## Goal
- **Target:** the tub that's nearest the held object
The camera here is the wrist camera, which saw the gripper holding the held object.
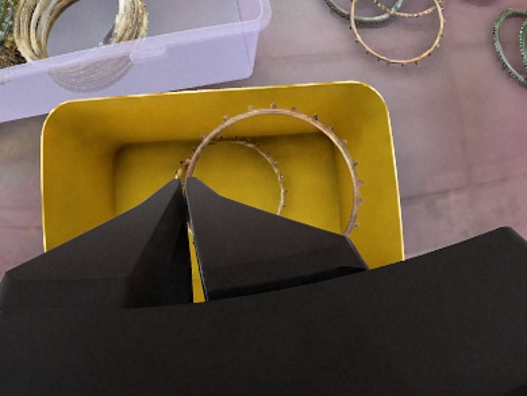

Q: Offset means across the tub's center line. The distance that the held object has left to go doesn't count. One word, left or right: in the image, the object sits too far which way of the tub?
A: right

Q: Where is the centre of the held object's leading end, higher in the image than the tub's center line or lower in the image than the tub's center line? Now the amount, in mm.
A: Higher, 4.9 mm

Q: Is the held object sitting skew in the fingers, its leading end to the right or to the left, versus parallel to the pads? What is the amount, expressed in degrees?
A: Hard to tell from this view: somewhere between 8 deg left and 30 deg right. A closer look or another angle would help.
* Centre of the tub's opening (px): (213, 211)
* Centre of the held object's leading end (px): (271, 196)
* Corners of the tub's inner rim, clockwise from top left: (46, 106), (380, 81), (402, 305), (54, 320)
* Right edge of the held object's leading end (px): (362, 194)
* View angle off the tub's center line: 5 deg
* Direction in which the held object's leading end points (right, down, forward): [0.07, 0.14, 0.99]

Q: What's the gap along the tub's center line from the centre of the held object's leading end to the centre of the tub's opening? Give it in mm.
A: Hard to tell when looking along the axis: about 4 to 18 mm. A look from the side would settle it.
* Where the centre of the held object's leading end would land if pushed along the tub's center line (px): (270, 196)
